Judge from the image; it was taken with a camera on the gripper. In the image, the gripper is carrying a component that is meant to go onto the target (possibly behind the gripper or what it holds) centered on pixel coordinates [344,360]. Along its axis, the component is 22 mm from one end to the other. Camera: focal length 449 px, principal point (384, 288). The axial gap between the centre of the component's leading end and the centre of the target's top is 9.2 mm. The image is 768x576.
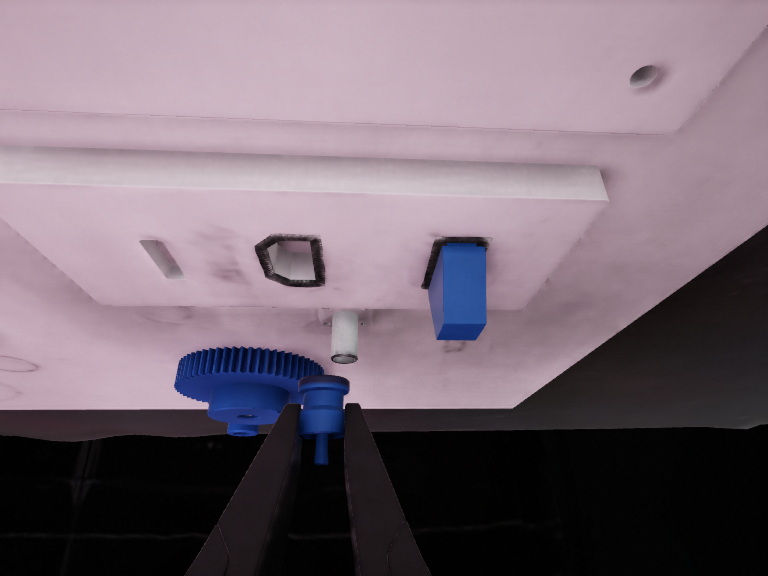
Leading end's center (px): (324, 380)
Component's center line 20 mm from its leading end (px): (321, 456)
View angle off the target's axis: 71°
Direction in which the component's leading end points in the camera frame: [-0.02, -0.90, 0.43]
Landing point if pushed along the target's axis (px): (325, 350)
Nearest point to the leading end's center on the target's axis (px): (343, 389)

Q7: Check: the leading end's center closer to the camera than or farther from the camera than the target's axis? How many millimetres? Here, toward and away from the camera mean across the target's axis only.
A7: Closer, 8.7 mm

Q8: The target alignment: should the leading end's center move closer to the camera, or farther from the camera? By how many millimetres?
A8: Farther, 8.7 mm

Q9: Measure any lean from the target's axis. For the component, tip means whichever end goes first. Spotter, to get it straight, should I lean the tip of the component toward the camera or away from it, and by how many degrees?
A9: Away from the camera, 2°

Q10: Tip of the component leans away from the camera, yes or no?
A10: No

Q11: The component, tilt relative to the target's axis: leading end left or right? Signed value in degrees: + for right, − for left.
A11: 0
